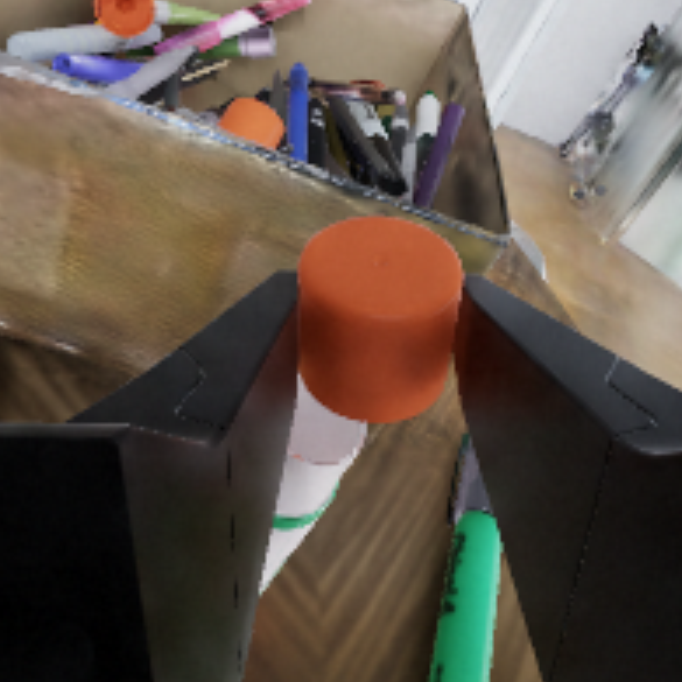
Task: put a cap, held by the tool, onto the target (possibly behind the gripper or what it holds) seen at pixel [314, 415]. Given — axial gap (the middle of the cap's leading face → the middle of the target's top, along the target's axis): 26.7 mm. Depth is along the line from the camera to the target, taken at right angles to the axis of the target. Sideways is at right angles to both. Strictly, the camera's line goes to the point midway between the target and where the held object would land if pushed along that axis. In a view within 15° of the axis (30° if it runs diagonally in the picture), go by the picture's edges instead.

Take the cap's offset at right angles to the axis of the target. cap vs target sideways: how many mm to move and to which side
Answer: 4 mm, left
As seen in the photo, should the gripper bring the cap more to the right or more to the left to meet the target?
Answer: It should bring it more to the left.
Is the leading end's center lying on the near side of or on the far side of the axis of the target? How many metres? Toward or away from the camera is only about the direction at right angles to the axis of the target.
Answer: 0.006 m to the near side
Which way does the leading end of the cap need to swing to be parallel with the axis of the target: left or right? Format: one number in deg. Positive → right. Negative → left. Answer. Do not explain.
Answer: -19
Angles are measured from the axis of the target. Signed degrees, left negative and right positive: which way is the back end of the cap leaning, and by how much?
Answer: -19°
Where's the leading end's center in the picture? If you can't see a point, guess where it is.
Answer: x=372, y=363
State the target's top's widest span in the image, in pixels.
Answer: 112
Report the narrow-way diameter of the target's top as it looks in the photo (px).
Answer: 87
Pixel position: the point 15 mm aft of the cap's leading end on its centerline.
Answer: x=377, y=299
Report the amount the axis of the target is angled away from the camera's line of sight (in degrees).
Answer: 40
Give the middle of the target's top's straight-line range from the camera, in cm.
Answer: 14.2 cm
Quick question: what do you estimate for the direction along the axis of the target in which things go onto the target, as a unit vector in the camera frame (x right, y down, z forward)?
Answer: [-0.35, 0.72, 0.60]
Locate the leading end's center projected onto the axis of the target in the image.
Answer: x=365, y=332
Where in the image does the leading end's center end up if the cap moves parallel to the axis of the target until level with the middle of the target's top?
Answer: x=318, y=444
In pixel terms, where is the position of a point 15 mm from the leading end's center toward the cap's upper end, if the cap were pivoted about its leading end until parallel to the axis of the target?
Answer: x=409, y=306
